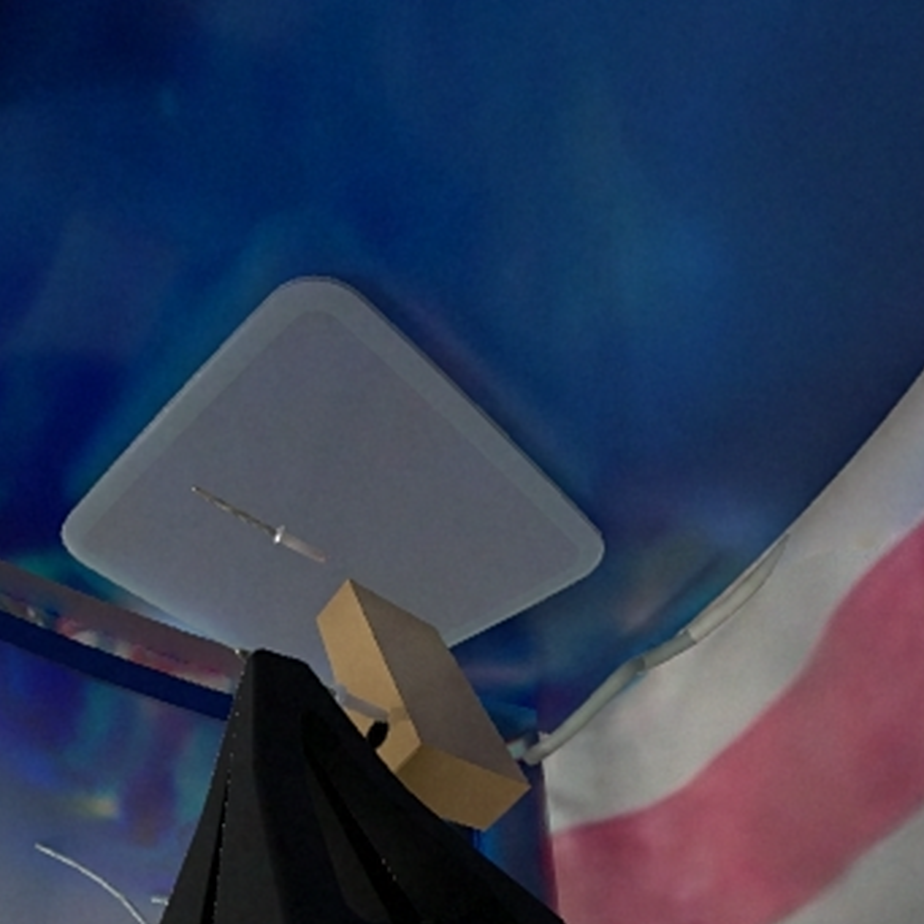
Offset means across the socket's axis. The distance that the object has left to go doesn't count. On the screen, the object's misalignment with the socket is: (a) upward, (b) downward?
(a) upward

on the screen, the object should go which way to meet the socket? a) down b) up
a

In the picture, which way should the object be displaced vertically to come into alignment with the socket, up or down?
Down

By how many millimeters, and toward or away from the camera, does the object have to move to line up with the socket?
3.4 mm away from the camera.

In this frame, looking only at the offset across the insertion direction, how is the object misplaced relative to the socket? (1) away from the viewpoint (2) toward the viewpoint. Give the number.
2

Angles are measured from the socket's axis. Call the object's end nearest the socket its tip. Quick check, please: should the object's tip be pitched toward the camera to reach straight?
Yes

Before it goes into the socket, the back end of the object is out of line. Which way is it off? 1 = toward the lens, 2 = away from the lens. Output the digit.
1
